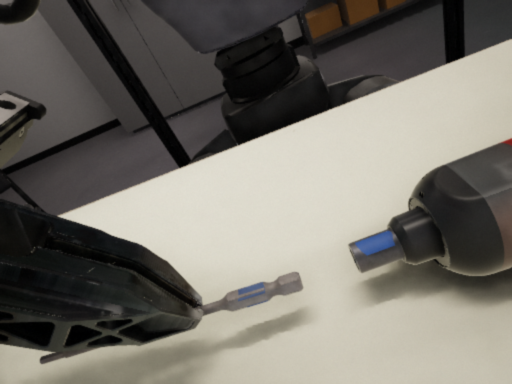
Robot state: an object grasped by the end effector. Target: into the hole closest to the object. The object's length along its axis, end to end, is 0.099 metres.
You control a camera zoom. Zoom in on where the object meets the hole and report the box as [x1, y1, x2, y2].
[220, 190, 390, 360]
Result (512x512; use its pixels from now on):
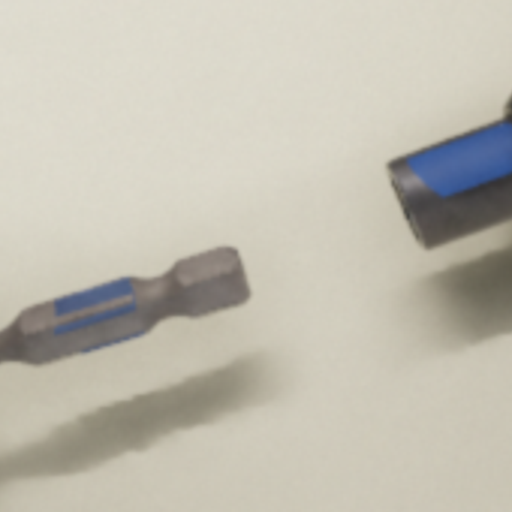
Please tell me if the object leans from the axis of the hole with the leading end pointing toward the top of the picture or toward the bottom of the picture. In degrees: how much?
down, 3°
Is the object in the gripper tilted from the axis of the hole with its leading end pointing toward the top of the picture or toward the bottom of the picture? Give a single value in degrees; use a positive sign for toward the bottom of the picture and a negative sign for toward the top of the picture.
3
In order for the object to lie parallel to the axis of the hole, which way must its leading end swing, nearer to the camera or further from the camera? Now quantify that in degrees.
nearer, 4°
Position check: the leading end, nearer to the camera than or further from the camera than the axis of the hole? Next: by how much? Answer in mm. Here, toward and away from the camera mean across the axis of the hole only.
Unclear from this view: somewhere between 3.0 mm nearer and 19.0 mm further. I'd look again from closer, or from another side.
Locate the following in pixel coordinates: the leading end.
(244, 271)
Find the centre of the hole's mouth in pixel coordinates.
(404, 207)
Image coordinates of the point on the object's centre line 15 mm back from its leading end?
(118, 310)
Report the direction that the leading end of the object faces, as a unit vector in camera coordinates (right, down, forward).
[0.94, -0.32, -0.09]
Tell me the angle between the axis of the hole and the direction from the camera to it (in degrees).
86°
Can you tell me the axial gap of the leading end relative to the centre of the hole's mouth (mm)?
19.1 mm
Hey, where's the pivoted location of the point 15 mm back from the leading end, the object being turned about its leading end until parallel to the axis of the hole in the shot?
(121, 316)
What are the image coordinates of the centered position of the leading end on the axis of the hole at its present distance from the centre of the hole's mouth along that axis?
(242, 266)
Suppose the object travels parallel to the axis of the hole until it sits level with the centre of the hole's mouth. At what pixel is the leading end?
(406, 212)
